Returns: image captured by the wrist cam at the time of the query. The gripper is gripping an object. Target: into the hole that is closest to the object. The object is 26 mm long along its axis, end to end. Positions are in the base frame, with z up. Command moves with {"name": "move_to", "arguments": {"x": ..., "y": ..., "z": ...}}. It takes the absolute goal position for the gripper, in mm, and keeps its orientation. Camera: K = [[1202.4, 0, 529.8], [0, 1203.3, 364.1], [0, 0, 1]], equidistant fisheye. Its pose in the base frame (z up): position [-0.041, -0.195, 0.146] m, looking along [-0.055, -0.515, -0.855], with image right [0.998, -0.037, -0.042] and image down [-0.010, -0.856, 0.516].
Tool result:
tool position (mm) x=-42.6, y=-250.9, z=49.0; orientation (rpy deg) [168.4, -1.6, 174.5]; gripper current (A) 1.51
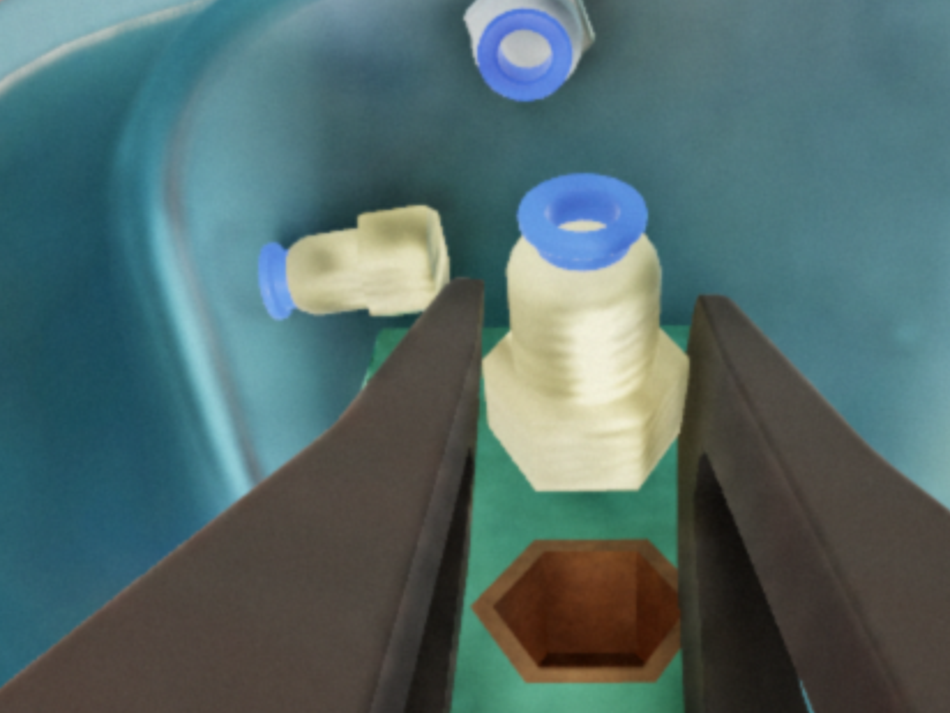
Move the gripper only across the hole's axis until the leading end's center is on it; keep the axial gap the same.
{"name": "move_to", "arguments": {"x": -42.4, "y": -250.9, "z": 52.7}}
